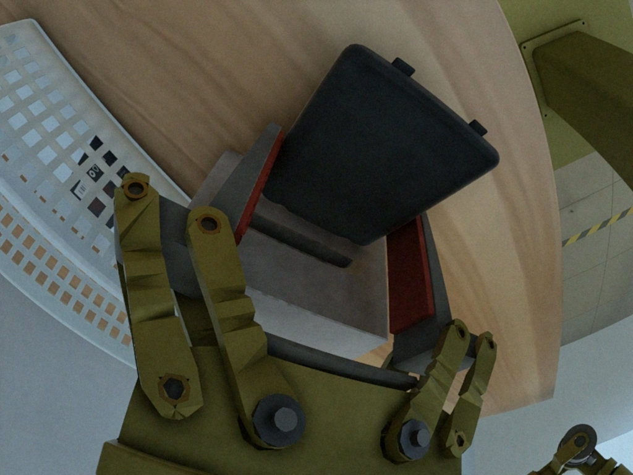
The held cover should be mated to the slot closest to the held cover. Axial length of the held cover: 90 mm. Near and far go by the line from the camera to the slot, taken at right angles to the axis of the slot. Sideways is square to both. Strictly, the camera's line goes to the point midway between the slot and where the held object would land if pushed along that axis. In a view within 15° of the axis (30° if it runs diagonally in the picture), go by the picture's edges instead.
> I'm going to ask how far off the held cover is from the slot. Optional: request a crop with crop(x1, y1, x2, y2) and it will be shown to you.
crop(200, 10, 520, 330)
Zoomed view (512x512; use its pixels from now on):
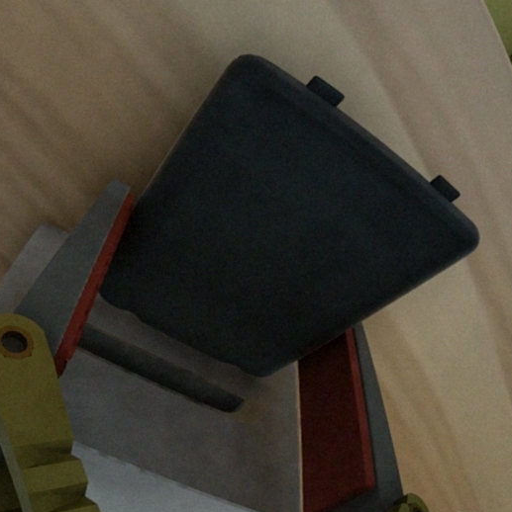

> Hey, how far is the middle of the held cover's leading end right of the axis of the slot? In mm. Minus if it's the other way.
3.7

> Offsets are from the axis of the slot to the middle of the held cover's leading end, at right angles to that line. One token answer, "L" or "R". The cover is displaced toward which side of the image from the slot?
R

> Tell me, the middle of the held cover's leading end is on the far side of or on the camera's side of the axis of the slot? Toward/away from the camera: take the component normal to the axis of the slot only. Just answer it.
far side

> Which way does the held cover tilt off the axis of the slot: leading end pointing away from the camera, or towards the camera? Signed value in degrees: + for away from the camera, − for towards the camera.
14

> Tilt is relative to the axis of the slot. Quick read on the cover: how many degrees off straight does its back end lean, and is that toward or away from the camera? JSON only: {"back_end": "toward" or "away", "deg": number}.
{"back_end": "toward", "deg": 14}
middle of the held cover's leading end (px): (181, 336)
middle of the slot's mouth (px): (144, 365)
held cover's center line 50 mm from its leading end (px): (275, 250)
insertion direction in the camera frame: [-0.48, 0.58, 0.66]
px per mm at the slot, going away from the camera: 2.4
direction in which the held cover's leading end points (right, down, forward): [-0.45, 0.36, 0.82]
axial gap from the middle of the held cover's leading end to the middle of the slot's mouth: 2.0 mm
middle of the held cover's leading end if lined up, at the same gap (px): (147, 361)
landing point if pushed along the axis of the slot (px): (178, 340)
